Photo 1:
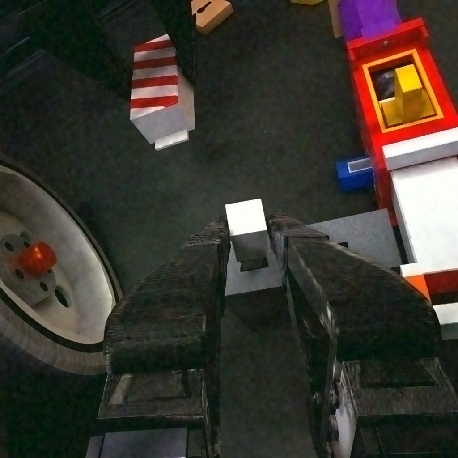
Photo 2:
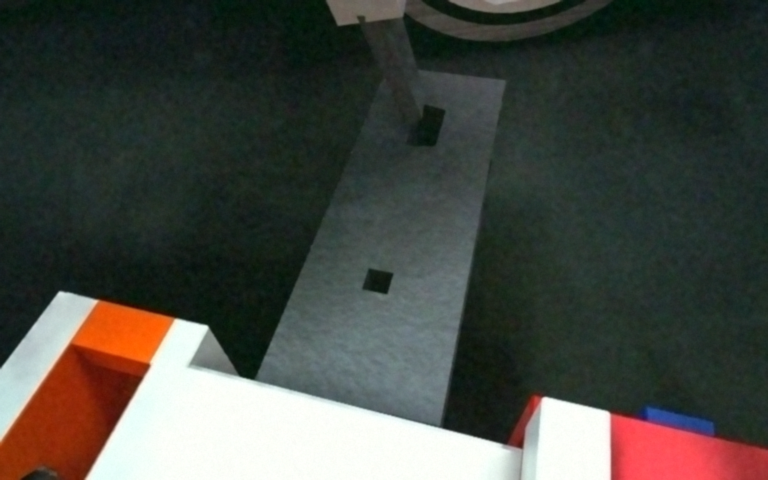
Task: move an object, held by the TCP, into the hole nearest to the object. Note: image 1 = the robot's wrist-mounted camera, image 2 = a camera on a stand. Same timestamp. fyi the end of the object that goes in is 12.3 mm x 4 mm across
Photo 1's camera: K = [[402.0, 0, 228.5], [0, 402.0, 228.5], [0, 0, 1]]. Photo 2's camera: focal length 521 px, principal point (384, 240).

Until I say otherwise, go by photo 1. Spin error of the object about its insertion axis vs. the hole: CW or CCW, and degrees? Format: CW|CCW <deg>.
CCW 5
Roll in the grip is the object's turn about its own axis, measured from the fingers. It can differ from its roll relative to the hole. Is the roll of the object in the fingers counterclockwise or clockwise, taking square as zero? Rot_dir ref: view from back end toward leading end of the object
Counterclockwise
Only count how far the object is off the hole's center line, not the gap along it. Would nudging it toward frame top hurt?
No
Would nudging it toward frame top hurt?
No
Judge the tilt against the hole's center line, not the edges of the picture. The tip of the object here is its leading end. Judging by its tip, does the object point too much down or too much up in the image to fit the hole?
up
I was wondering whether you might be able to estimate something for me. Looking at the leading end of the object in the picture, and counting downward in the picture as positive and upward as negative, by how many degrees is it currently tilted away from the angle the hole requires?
-11°
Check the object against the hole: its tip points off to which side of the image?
Left
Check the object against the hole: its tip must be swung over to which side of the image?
Right
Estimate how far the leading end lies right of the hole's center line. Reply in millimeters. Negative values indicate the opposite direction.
0.2
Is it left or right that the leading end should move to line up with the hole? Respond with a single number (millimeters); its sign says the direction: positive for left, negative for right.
0.2
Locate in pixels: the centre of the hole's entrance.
(253, 263)
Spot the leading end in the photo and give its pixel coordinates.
(251, 264)
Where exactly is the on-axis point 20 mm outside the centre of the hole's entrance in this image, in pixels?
(240, 246)
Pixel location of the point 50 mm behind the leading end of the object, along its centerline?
(247, 232)
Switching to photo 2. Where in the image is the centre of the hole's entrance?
(426, 125)
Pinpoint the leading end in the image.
(416, 110)
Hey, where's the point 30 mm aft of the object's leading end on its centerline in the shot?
(378, 4)
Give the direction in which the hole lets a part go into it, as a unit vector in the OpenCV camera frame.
[0.03, 0.61, 0.79]
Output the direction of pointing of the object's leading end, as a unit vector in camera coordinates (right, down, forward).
[0.28, 0.41, 0.87]
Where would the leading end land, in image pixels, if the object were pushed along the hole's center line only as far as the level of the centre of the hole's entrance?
(415, 124)
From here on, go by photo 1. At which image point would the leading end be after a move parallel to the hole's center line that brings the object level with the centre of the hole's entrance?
(254, 268)
